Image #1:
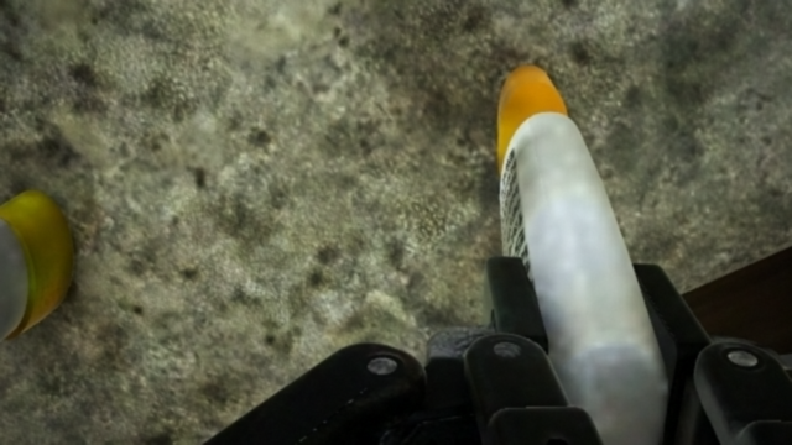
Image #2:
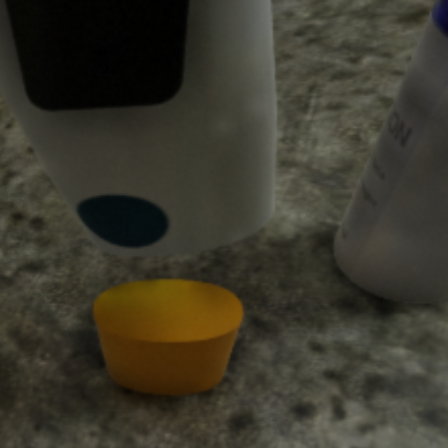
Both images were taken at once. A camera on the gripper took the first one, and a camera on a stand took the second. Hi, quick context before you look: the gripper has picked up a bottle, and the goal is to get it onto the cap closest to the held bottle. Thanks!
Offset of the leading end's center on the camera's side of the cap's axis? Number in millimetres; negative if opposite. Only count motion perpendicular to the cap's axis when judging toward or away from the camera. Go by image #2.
-0.6
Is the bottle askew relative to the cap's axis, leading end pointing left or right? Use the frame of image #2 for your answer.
right
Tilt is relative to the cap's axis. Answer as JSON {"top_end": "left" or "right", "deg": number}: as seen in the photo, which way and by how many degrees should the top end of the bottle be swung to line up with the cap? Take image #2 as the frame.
{"top_end": "right", "deg": 12}
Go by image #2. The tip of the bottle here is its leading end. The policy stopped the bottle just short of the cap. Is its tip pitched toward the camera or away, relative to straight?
Its tip is pitched away from the camera.
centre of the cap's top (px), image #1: (533, 149)
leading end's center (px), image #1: (541, 183)
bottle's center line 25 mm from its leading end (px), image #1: (554, 241)
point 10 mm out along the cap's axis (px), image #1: (536, 159)
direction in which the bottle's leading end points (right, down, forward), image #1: [0.03, -0.55, 0.84]
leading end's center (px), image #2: (174, 217)
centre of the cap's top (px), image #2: (165, 309)
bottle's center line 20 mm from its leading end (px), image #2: (154, 153)
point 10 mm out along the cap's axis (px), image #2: (165, 288)
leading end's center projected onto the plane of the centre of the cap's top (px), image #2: (170, 307)
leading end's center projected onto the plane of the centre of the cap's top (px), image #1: (532, 144)
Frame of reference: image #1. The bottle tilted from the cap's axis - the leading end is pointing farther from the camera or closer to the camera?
closer
